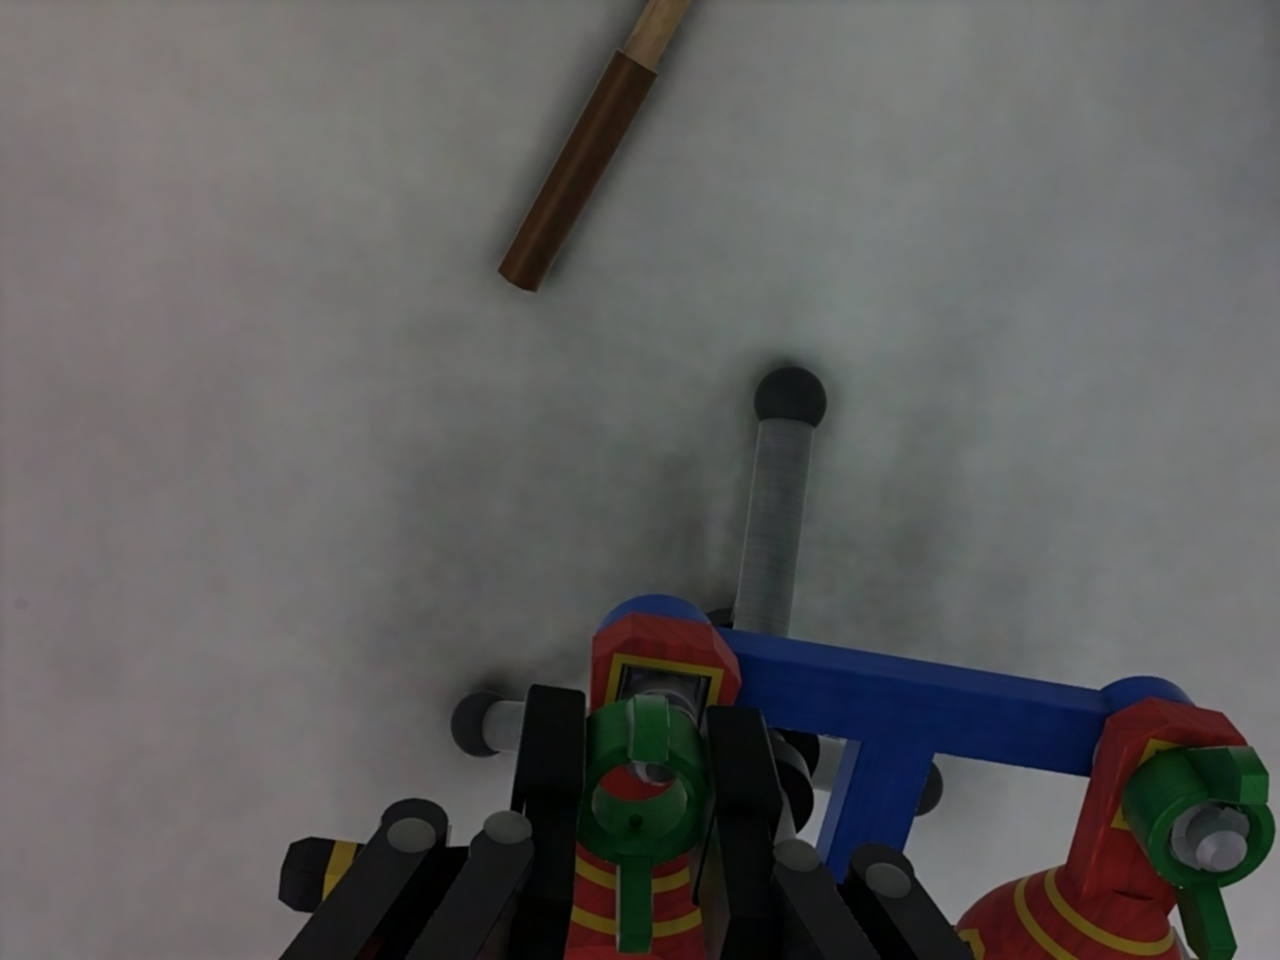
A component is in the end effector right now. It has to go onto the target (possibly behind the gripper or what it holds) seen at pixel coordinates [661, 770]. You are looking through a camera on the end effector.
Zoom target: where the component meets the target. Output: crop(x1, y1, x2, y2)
crop(510, 660, 740, 890)
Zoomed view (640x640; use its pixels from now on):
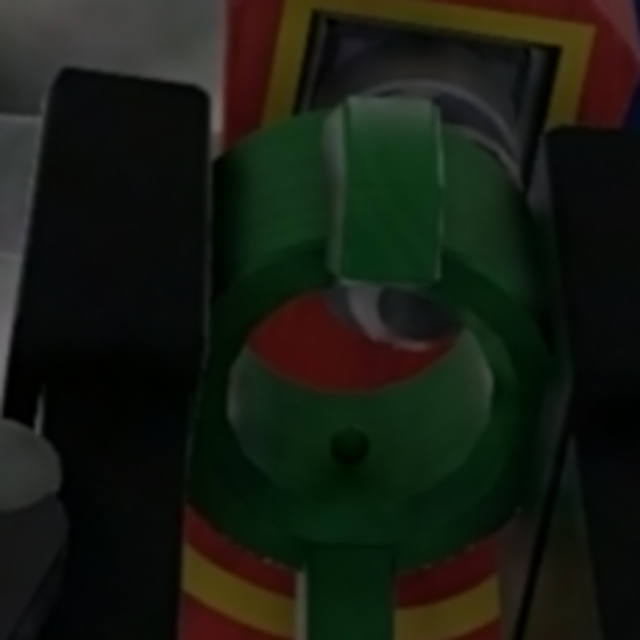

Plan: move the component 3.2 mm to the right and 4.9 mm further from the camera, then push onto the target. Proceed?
No. Swing the component's rear end 2 degrees further from the camera, pivoting on its leading end. Then make that move, and guide it straight on.

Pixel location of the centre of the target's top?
(421, 307)

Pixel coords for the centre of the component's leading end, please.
(351, 269)

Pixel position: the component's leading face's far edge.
(361, 430)

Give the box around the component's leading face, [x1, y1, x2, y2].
[157, 101, 543, 430]

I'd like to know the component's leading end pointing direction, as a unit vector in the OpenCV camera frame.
[-0.04, -0.36, 0.93]

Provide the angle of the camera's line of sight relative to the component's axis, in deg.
34 degrees

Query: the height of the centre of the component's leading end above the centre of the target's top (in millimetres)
3.4 mm

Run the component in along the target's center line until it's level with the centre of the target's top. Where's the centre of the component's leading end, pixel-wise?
(349, 226)

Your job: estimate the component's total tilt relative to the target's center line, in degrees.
2 degrees
